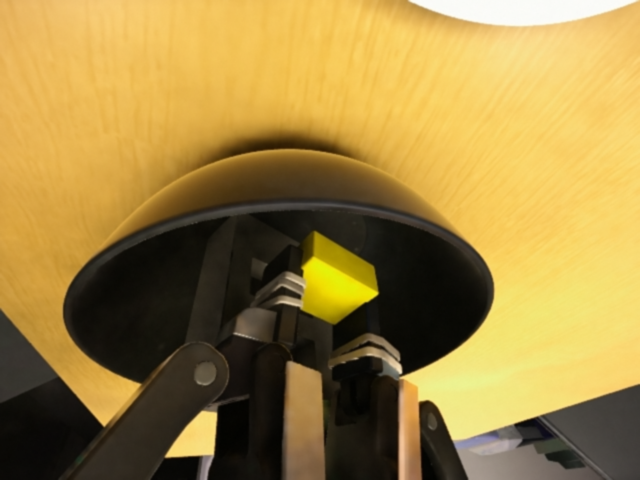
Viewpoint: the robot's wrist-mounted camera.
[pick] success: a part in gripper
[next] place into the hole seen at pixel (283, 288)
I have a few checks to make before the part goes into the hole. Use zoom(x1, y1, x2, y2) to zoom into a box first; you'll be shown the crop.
zoom(240, 230, 420, 410)
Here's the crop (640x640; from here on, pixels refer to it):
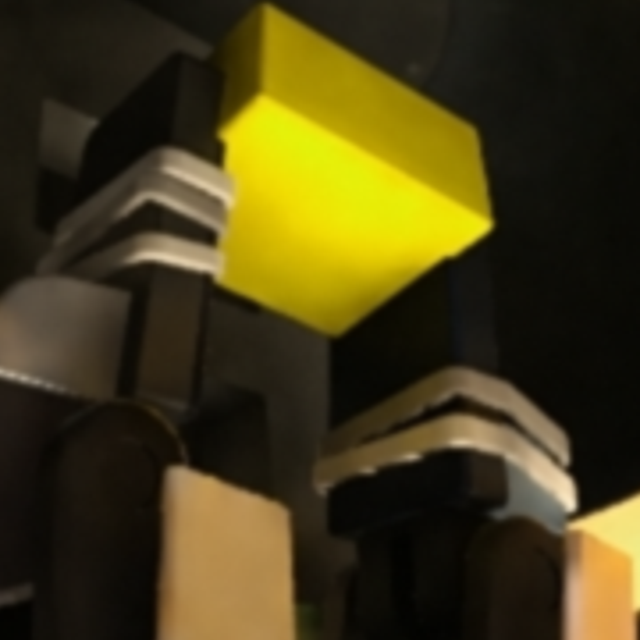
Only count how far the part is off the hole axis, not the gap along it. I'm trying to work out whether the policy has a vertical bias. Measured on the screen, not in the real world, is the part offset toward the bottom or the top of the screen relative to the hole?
Bottom
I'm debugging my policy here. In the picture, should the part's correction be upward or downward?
Upward
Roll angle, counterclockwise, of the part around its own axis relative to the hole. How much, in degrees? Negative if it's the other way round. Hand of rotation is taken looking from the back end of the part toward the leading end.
-8
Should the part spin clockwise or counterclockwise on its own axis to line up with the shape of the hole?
counterclockwise
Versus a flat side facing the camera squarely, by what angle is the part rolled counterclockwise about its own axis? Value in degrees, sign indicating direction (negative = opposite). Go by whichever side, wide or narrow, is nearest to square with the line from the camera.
36
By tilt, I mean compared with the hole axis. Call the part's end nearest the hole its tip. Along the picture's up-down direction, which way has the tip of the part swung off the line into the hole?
Downward
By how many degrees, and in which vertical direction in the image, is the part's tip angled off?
6° down
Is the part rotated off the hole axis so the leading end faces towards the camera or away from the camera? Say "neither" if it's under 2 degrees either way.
away
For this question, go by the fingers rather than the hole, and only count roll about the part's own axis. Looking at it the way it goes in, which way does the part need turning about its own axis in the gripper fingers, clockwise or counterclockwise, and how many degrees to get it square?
5° counterclockwise
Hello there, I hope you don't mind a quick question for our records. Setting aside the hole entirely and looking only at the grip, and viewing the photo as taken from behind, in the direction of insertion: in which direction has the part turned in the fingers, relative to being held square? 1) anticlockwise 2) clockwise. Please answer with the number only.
2
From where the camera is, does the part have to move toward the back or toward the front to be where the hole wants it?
back
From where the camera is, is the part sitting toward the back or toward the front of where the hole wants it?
front
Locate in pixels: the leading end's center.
[233, 239]
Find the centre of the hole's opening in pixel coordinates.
[155, 209]
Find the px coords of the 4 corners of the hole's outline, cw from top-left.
[43, 96], [251, 194], [260, 316], [32, 227]
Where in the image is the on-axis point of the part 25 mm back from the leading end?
[367, 128]
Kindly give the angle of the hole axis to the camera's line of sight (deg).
50 degrees
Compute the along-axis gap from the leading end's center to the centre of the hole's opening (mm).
14.7 mm
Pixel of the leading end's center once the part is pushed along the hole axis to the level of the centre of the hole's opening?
[156, 288]
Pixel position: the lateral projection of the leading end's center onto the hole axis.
[227, 158]
